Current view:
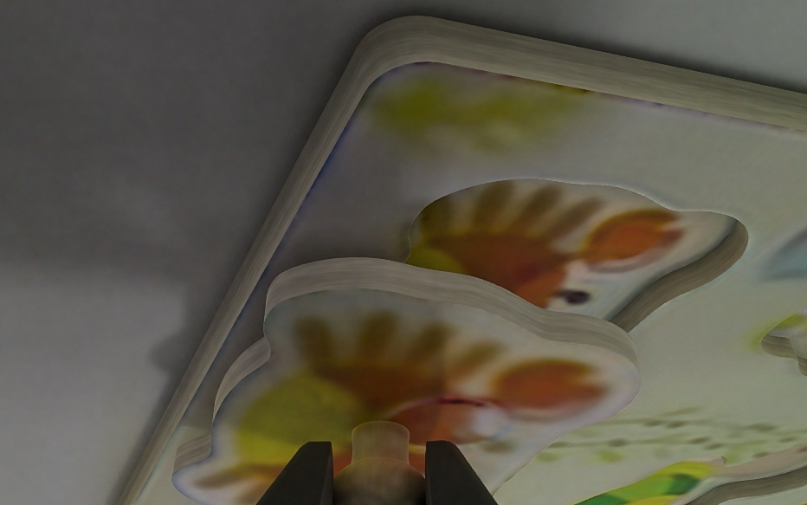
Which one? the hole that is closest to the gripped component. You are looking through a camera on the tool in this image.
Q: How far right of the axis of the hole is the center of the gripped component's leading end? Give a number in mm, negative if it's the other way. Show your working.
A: Leading end at (391, 412), hole at (507, 324)
Gap along the axis ≈ 9.7 mm
Pushed straight in, it lands at (382, 341)
Its miss has a component of 126.0 px left
Scale that way ≈ 7.84 px/mm
Offset = 126.0 / 7.84 = 16.1 mm
So: -16.1
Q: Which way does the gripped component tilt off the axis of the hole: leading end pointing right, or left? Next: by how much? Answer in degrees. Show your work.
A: Leading end at (391, 412)
10 mm back along its center line: (390, 490)
If it were straight, that would be at (402, 492)
The difference has a component of 11.1 px left
At about 8.62 px/mm, that's 11.1 / 8.62 = 1.3 mm
Its tail end leans asin(1.3 / 10) = 7° that way, so its leading end points right
So: Right, 7°
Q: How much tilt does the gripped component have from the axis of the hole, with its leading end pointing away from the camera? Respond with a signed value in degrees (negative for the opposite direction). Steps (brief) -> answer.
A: Leading end at (391, 412)
10 mm back along its center line: (390, 490)
If it were straight, that would be at (402, 492)
The difference has a component of 3.1 px towards the camera
At about 2.87 px/mm, that's 3.1 / 2.87 = 1.1 mm
Its tail end leans asin(1.1 / 10) = 6° that way, so its leading end points away from the camera
So: 6
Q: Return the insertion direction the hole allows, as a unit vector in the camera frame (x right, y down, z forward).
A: [-0.14, -0.83, 0.54]
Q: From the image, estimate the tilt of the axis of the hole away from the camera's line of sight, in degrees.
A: 64°
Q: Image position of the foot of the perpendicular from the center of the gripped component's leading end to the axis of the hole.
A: (522, 394)
